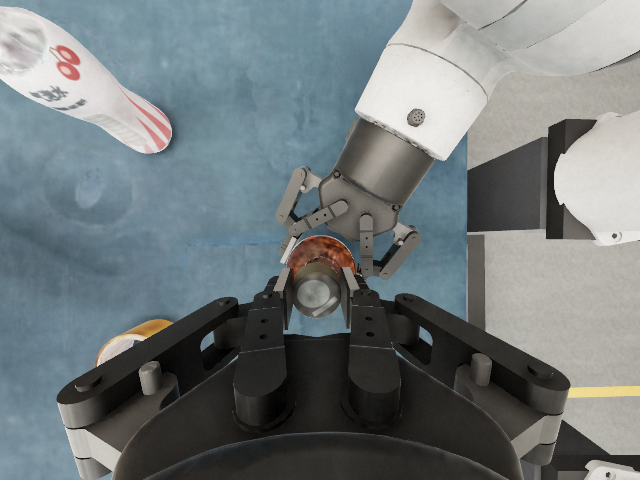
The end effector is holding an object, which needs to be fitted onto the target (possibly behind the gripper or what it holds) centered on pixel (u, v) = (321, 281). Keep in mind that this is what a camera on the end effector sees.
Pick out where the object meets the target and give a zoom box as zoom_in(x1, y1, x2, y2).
zoom_in(260, 220, 360, 320)
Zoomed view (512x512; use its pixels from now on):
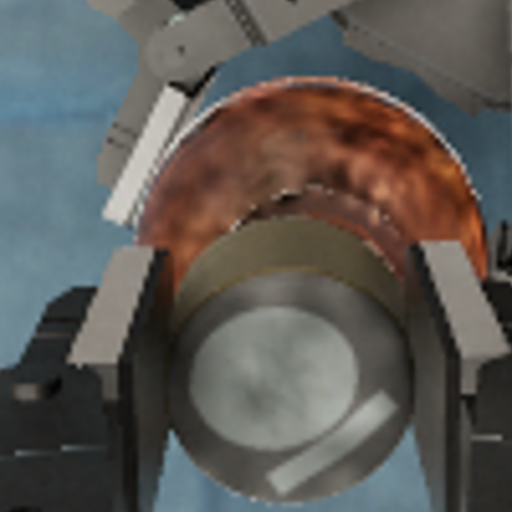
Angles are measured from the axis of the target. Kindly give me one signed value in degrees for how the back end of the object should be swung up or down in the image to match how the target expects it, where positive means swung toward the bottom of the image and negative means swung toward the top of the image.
-11°
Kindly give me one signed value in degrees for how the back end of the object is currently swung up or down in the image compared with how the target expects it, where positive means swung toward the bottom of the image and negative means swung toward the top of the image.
+11°
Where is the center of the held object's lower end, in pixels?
(289, 331)
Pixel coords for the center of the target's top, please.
(316, 312)
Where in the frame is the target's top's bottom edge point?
(316, 401)
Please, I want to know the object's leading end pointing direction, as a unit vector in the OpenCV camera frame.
[-0.03, -0.20, 0.98]
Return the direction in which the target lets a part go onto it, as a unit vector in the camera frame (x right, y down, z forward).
[-0.02, -0.01, 1.00]
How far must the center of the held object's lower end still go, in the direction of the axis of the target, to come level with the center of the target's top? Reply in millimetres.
Can't tell exactly from nearly end-on: about 9 to 28 mm. A look from the side would settle it.
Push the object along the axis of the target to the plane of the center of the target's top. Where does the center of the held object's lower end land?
(288, 310)
